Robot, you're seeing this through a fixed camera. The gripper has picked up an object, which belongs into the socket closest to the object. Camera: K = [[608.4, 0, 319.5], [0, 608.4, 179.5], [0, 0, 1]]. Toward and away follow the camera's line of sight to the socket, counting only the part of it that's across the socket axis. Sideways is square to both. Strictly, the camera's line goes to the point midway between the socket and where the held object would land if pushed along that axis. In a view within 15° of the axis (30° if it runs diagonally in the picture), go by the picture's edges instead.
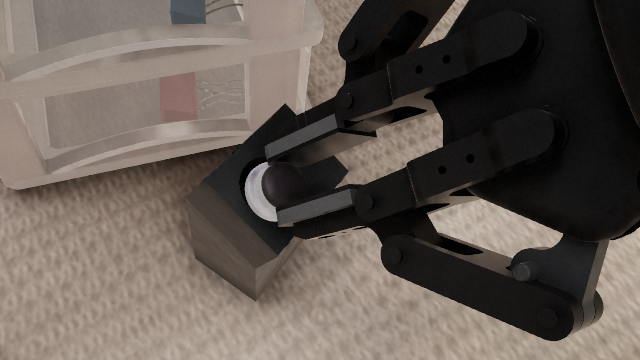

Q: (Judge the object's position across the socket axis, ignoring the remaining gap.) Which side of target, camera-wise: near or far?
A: Near.

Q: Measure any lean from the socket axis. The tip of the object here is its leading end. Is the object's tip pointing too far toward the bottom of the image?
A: No

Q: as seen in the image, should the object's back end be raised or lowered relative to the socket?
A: it should be raised.

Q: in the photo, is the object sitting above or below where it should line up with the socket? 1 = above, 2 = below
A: 2
